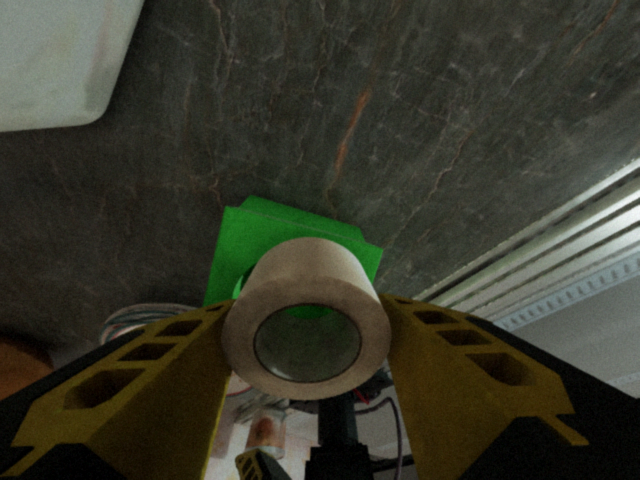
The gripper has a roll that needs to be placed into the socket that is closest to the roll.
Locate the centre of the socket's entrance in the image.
[287, 305]
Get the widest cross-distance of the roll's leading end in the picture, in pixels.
116 px
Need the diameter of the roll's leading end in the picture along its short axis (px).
97 px
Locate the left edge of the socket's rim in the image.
[232, 314]
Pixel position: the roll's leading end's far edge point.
[314, 334]
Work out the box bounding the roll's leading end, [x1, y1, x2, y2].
[250, 236, 366, 334]
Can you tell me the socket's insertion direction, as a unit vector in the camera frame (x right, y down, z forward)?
[-0.17, -0.15, 0.97]
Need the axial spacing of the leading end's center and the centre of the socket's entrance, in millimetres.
11.9 mm
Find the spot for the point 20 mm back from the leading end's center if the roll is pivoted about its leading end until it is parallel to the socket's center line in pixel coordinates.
[314, 308]
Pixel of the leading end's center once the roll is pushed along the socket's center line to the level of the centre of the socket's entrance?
[307, 283]
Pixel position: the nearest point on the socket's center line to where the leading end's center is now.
[287, 315]
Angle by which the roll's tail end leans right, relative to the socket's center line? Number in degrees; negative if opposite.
-8
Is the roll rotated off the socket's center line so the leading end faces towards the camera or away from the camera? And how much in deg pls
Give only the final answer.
Towards, 12°
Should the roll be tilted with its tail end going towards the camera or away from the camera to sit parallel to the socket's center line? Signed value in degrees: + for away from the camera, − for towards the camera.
-12
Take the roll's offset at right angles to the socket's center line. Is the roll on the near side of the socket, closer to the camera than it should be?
Yes
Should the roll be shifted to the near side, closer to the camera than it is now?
No
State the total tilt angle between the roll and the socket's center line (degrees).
14°
